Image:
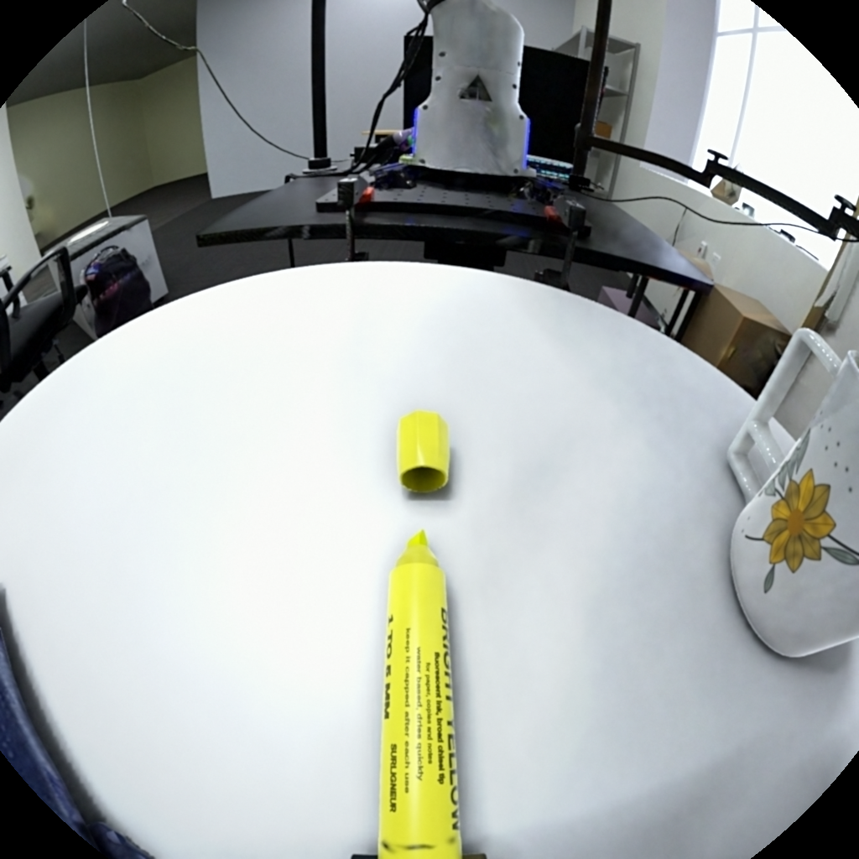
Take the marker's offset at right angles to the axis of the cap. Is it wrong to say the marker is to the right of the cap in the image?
Yes
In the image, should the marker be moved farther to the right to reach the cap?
Yes
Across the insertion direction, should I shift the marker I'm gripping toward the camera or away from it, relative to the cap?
I should shift it toward the camera.
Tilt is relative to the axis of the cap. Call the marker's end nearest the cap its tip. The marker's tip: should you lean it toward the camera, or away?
toward
